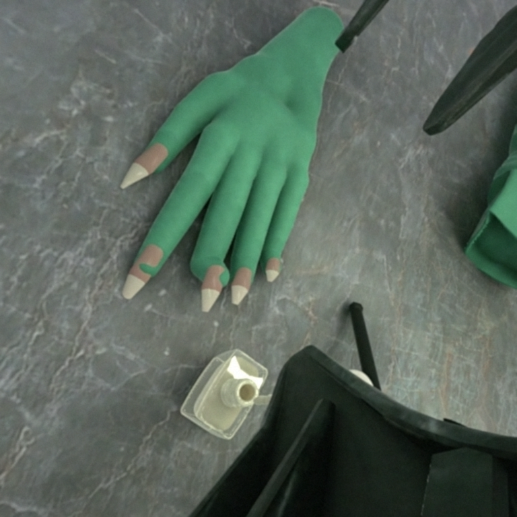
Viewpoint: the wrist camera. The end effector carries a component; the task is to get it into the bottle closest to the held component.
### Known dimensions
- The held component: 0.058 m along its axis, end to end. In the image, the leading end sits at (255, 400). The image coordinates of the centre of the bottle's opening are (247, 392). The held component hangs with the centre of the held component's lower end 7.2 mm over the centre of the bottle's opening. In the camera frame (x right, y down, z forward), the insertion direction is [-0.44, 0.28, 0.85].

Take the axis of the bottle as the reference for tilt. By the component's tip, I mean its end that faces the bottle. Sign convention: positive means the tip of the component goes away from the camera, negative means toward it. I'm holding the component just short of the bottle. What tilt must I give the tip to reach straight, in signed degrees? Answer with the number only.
4

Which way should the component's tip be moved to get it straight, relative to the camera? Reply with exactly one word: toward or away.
away
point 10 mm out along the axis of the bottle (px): (257, 392)
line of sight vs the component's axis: 30°
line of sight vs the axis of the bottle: 25°
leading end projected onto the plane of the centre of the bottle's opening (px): (247, 400)
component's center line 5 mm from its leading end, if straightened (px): (261, 400)
